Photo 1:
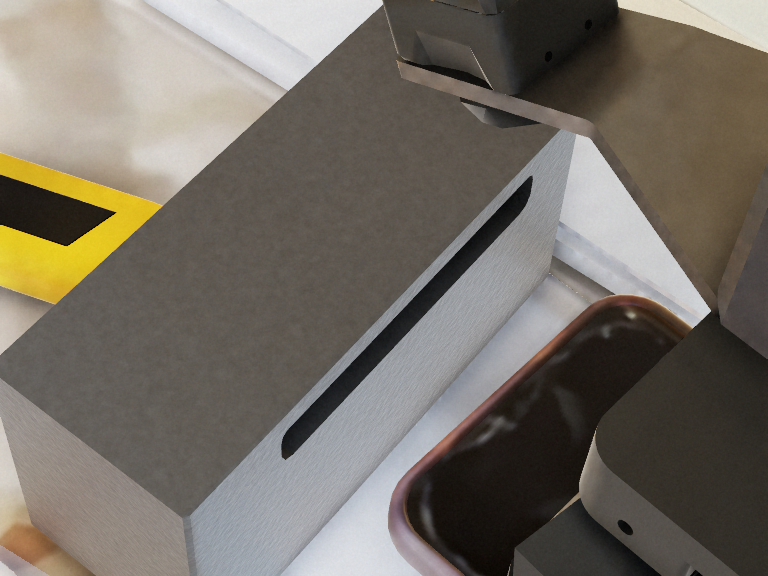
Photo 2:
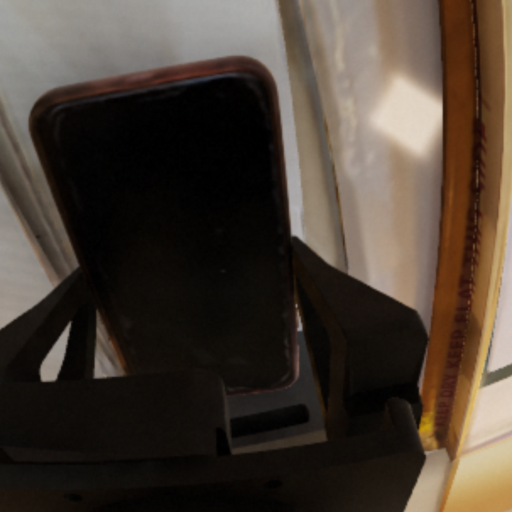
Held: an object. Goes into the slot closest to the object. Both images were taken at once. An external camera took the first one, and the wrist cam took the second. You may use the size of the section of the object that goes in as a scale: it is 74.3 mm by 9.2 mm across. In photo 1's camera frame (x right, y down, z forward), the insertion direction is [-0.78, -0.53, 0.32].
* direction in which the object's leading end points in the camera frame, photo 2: [0.20, 0.82, 0.54]
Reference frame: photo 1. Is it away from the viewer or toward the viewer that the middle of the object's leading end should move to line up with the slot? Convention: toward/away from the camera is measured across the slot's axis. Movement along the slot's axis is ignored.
toward
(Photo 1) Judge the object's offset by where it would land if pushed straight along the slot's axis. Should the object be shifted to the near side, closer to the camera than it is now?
Yes
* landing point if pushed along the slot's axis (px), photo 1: (412, 336)
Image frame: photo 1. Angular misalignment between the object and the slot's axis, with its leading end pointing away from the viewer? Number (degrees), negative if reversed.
2
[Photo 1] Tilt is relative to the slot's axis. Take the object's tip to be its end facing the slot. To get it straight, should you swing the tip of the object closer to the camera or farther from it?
closer
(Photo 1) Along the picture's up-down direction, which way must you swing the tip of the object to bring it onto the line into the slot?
Downward
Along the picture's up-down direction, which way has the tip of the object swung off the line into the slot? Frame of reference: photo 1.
Upward
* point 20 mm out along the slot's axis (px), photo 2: (220, 407)
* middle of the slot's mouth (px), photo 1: (412, 313)
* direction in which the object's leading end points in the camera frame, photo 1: [-0.73, -0.59, 0.35]
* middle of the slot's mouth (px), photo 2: (229, 428)
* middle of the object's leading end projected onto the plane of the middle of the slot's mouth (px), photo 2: (226, 413)
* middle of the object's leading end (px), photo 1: (496, 394)
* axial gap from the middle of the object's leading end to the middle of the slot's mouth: 20.1 mm
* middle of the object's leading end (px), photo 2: (217, 391)
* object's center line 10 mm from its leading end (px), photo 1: (537, 426)
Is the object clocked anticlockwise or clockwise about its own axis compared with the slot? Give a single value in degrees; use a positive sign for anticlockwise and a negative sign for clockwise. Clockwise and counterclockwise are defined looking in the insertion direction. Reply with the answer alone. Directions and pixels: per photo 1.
-3
